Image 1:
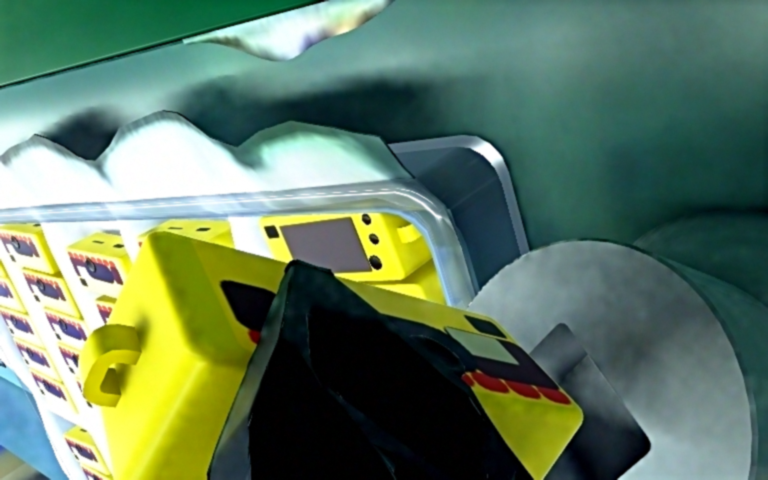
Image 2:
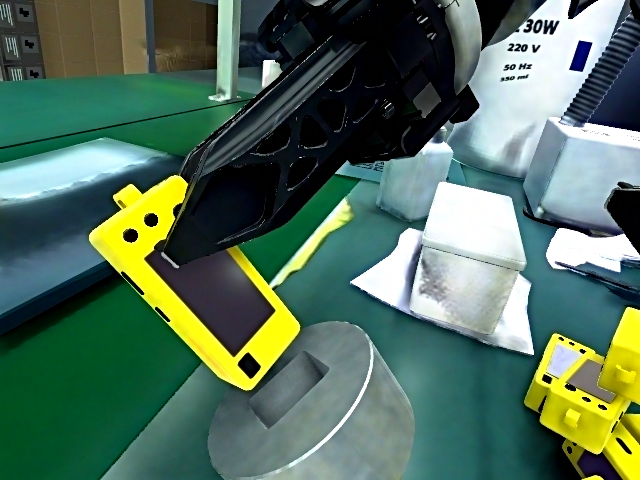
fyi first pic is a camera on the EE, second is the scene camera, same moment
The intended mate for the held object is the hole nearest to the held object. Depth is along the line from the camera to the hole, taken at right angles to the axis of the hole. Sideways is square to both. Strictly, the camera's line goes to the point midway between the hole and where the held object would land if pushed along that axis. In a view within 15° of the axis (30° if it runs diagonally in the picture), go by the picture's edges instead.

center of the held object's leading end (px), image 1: (506, 412)
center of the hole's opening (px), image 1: (563, 418)
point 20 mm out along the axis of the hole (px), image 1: (485, 410)
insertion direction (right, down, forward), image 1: [0.75, 0.22, 0.63]
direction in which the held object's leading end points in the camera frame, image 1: [0.77, 0.25, 0.59]
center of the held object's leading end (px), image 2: (262, 355)
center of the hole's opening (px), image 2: (287, 386)
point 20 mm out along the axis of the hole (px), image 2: (253, 343)
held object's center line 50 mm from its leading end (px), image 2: (157, 234)
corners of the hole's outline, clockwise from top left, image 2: (245, 402), (303, 349), (331, 369), (267, 431)
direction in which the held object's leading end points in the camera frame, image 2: [0.54, 0.77, 0.34]
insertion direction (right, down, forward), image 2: [0.51, 0.80, 0.32]
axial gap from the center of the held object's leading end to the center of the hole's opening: 14.8 mm
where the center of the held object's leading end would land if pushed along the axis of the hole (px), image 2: (287, 386)
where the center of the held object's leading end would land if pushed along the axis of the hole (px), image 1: (562, 417)
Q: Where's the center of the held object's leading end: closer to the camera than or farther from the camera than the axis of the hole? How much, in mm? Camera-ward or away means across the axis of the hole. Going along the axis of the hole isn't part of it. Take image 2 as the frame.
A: closer, 0.1 mm
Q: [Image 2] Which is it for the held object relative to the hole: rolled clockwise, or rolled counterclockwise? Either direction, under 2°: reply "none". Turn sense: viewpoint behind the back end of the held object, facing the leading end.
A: counterclockwise
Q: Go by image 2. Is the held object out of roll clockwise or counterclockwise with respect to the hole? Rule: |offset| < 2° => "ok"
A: counterclockwise
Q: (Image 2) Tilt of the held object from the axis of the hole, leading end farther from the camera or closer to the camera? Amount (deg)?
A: farther, 1°
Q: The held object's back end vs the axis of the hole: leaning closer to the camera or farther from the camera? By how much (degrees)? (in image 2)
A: closer, 1°
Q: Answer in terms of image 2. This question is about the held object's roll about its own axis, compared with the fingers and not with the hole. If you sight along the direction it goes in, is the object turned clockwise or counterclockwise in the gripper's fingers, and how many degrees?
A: Counterclockwise, 14 degrees
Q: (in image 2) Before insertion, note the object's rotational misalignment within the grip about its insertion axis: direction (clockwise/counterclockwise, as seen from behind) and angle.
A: Counterclockwise, 14°
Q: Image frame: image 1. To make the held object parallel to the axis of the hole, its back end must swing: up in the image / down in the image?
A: down
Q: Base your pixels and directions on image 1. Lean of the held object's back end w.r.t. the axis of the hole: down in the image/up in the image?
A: up
